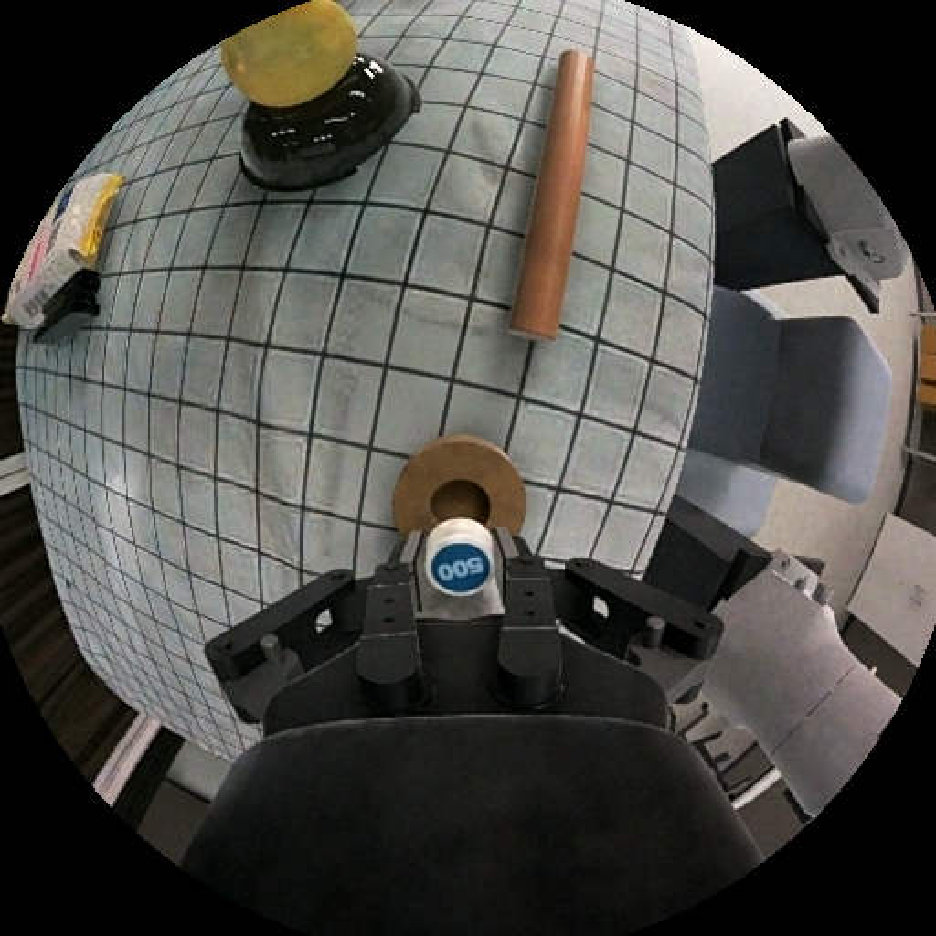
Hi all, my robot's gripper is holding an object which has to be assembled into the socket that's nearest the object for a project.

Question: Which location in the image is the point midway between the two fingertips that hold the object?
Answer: x=460, y=553
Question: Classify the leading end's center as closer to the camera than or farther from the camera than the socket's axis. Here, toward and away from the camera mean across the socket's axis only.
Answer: Farther
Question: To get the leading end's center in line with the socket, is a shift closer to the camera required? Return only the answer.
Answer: Yes
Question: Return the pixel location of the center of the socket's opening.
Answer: x=459, y=509
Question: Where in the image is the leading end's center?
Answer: x=460, y=549
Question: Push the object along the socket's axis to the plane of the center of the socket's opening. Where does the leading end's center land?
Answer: x=458, y=523
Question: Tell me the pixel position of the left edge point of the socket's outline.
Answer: x=428, y=510
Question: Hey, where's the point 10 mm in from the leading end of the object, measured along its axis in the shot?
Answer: x=460, y=560
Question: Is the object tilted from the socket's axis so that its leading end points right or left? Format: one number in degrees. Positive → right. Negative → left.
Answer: 0
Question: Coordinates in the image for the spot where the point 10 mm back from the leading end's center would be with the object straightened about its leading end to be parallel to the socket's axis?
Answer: x=460, y=560
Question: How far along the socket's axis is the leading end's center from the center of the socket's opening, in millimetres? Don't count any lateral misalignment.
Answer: Unclear at this size: roughly 14 to 33 mm. A closer look would settle it.
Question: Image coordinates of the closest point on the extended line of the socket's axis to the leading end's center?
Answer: x=461, y=532
